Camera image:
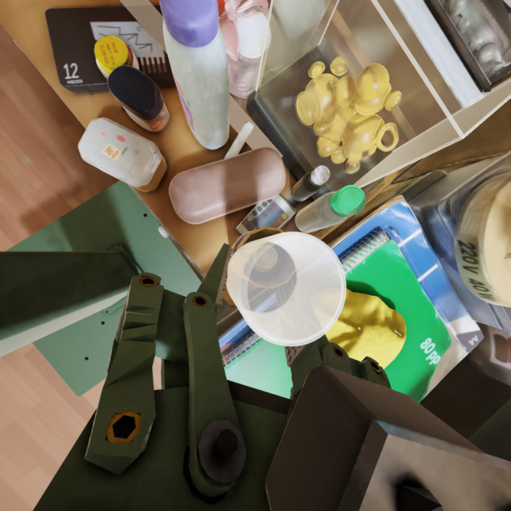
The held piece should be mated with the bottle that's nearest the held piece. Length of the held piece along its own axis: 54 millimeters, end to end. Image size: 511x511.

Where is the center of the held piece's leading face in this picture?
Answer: (262, 276)
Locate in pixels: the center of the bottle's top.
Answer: (268, 257)
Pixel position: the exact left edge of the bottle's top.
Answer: (237, 258)
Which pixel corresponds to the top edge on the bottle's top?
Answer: (268, 226)
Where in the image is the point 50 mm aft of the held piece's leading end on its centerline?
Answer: (293, 288)
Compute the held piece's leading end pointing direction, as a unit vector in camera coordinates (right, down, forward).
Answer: [-0.21, 0.00, 0.98]
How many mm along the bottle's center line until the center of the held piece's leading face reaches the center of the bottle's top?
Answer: Hard to tell from nearly end-on: probably 0 to 15 mm. A side view would help.
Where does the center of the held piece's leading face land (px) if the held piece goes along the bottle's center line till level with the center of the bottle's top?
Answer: (261, 276)
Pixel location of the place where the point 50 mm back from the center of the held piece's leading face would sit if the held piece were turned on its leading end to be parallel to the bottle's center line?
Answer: (283, 291)
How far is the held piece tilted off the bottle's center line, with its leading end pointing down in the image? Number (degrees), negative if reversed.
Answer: +1
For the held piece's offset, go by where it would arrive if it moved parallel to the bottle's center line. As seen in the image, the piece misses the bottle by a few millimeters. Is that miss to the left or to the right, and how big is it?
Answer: To the left, 4.6 mm
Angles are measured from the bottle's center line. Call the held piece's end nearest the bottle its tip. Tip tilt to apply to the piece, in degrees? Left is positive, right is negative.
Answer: -5°
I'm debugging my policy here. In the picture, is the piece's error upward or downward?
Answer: Downward
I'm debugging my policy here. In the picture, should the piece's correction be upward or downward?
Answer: Upward
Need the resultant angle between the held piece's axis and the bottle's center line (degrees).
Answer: 5 degrees
